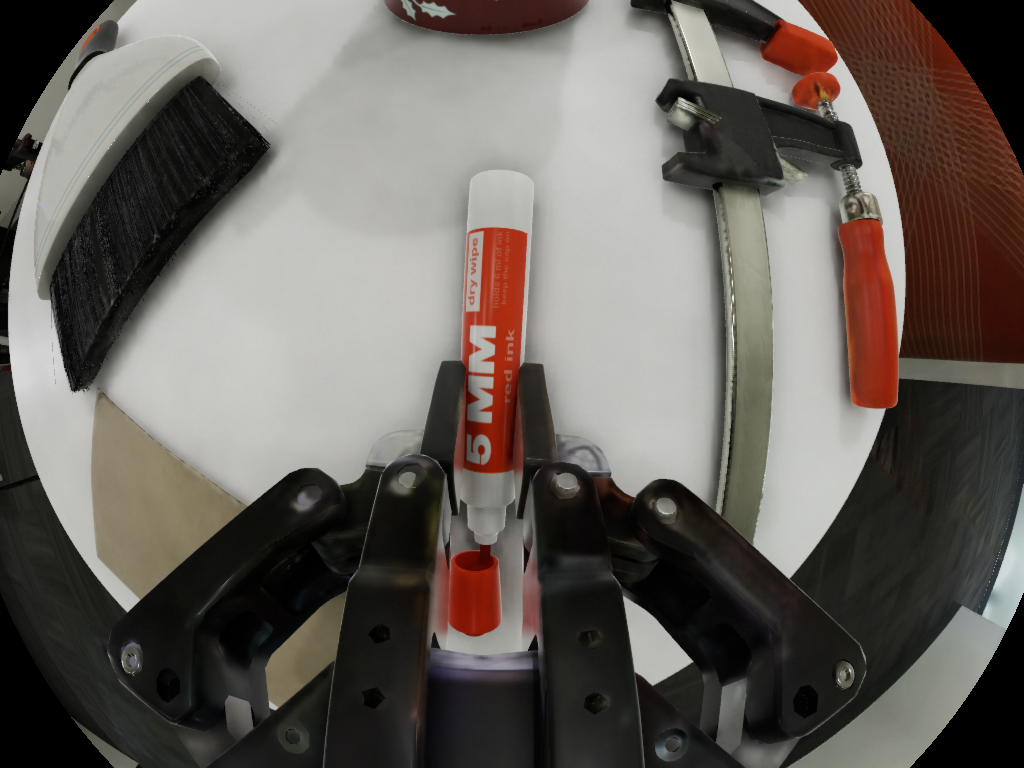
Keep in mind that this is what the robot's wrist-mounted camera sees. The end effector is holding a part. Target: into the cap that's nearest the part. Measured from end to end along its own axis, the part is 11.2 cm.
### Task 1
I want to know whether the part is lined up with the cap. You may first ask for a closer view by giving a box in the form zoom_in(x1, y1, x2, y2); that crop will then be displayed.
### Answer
zoom_in(410, 460, 540, 590)
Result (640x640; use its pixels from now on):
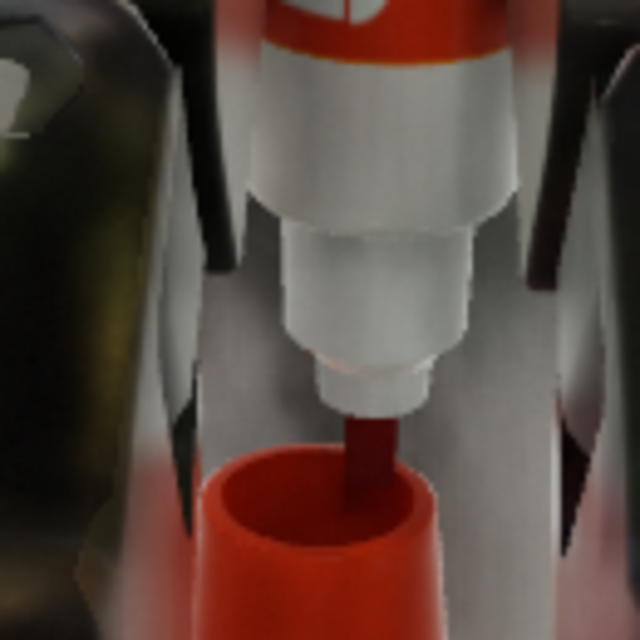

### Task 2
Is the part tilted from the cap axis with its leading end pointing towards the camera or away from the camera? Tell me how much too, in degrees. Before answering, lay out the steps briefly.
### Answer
If it were straight, the part would be seen about 60° from end-on
It's seen about 58° from end-on
Its back end leans 60 - 58 = 2° towards the camera, so its leading end points away from the camera
=> 2° away

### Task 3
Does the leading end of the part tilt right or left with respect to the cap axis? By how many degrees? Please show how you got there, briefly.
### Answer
Leading end at [370, 473]
20 mm back along its center line: [378, 192]
If it were straight, that would be at [377, 187]
The difference has a component of 0.8 px right
At about 16.81 px/mm, that's 0.8 / 16.81 = 0.0 mm
Its back end leans asin(0.0 / 20) = 0° that way
=> 0°

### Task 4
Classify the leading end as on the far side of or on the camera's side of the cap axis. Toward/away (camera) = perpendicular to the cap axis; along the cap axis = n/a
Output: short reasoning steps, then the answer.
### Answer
Leading end at [370, 473], cap at [318, 496]
Gap along the axis ≈ 0.6 mm
Pushed straight in, it lands at [370, 482]
Its miss has a component of 16.1 px away from the camera
Scale that way ≈ 7.91 px/mm
Offset = 16.1 / 7.91 = 2.0 mm
=> far side
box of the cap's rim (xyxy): [221, 450, 414, 547]
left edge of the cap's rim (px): [221, 492]
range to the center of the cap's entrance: 12.1 cm
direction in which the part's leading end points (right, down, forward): [-0.05, 0.99, 0.11]
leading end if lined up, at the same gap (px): [318, 488]
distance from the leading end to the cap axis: 3.8 mm
